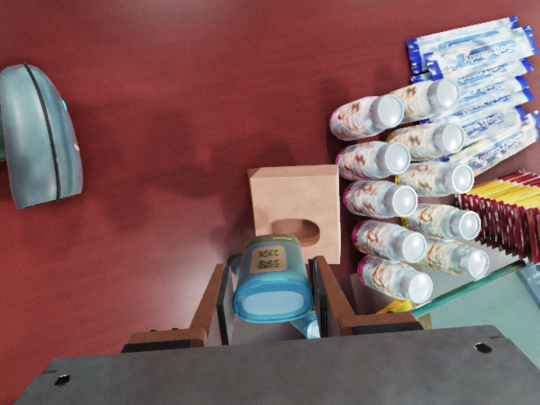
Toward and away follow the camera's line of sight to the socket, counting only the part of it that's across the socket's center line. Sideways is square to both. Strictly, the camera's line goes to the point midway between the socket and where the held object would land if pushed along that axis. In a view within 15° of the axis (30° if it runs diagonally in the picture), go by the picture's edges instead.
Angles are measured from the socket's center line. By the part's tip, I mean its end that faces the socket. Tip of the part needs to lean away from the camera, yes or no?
No
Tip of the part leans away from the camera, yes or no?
Yes
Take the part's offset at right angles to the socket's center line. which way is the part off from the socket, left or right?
left
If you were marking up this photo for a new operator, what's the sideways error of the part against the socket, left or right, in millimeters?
Left, 9.6 mm
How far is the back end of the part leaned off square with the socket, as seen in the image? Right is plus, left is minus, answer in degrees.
9°
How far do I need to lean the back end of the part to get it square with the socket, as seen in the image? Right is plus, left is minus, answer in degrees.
-9°
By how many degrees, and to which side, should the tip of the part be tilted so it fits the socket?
9° to the right
